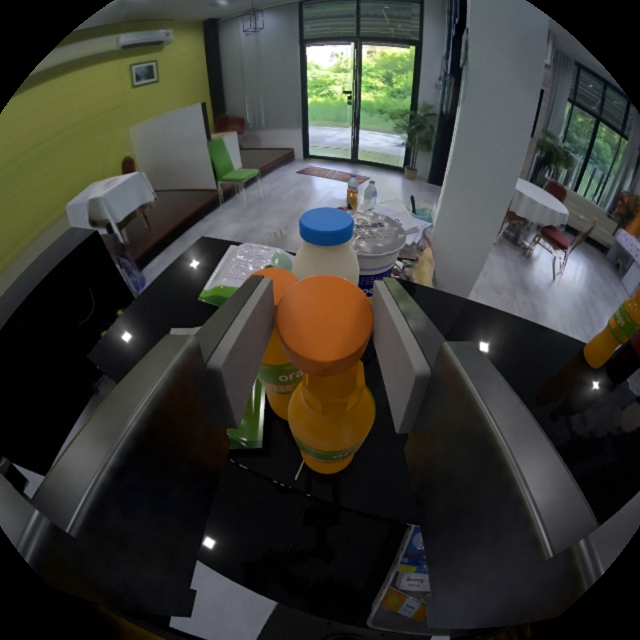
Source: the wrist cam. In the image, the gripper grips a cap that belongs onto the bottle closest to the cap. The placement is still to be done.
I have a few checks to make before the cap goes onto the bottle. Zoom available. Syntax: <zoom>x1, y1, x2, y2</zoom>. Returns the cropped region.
<zoom>260, 250, 450, 440</zoom>
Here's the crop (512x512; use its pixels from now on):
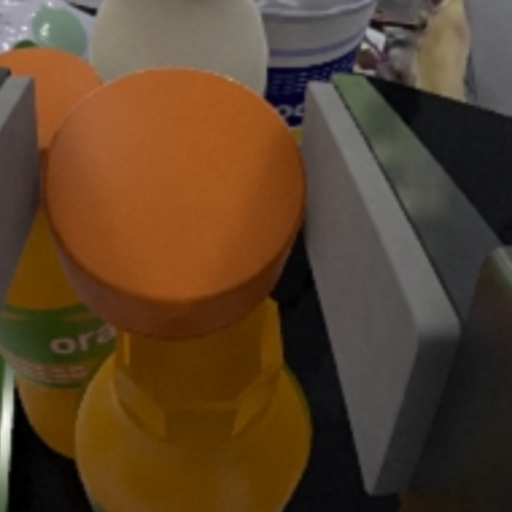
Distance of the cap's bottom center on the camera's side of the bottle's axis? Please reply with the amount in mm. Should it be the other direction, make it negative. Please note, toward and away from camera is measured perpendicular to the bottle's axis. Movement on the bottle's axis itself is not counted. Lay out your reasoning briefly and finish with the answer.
Bottom at (172, 230), bottle at (198, 334)
Gap along the axis ≈ 15.7 mm
Pushed straight on, it lands at (172, 289)
Its miss has a component of 43.5 px away from the camera
Scale that way ≈ 5.56 px/mm
Offset = 43.5 / 5.56 = 7.8 mm
So: -7.8
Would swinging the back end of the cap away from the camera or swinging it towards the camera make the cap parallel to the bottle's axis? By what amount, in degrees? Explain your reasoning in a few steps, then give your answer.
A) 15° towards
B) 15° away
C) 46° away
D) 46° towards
If it were straight, the cap would be seen about 37° from end-on
It's seen about 22° from end-on
Its back end leans 37 - 22 = 15° towards the camera, so its bottom points away from the camera
So: B
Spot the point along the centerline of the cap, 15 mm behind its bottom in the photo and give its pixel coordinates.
(174, 182)
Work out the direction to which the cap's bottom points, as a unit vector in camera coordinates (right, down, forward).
[0.00, 0.44, 0.90]
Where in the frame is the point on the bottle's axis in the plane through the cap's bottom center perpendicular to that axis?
(202, 278)
